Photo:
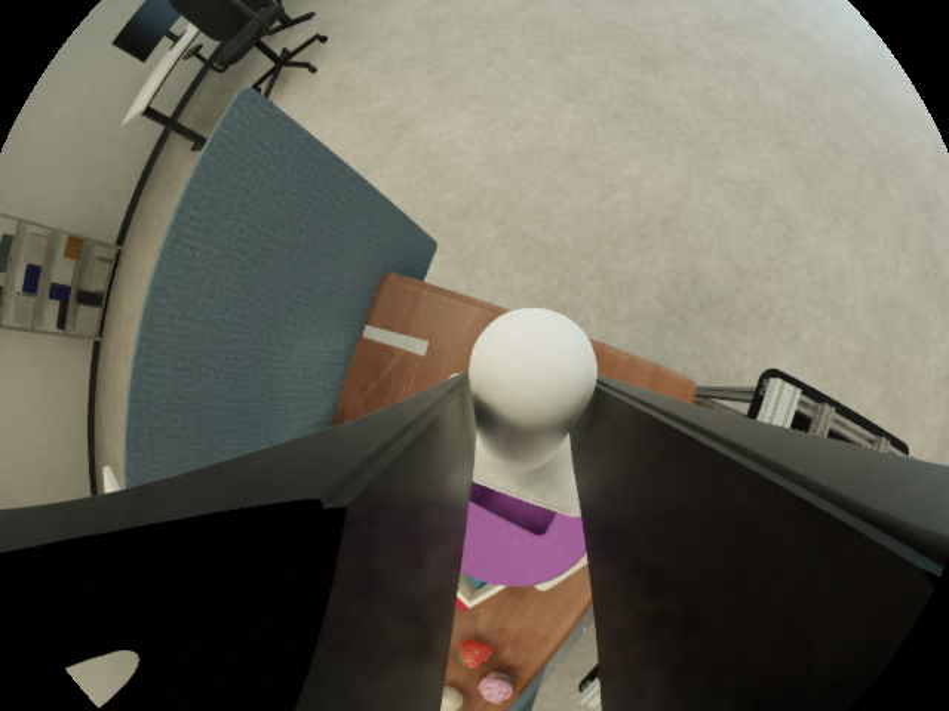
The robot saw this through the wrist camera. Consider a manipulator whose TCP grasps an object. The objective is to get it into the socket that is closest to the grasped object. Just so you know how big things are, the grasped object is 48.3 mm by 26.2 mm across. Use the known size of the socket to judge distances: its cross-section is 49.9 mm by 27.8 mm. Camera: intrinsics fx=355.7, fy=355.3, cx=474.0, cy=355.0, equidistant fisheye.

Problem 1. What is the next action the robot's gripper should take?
Tilt the object's rear end 10.8° left and 8.5° up in the image, pivoting on its leading end. Roll it 8.2° clockwise, as seen from its rear end. Move the object 13.2 mm left and 13.6 mm up in the image. Then push it straight in.
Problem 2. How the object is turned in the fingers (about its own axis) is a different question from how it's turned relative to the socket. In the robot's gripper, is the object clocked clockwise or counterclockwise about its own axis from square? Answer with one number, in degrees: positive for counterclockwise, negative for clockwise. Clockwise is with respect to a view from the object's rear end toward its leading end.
-20.7
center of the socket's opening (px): [513, 495]
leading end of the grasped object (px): [515, 447]
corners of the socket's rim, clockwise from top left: [487, 454], [567, 491], [542, 538], [461, 496]
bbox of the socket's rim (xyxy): [461, 454, 567, 538]
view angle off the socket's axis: 17.1°
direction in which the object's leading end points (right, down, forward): [0.04, 0.50, 0.87]
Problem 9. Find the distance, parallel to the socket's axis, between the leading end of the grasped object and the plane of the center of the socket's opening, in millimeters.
Hard to tell from this far: about 79 to 99 mm. A closer look would help.
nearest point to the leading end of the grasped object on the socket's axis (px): [468, 409]
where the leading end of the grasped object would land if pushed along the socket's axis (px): [539, 517]
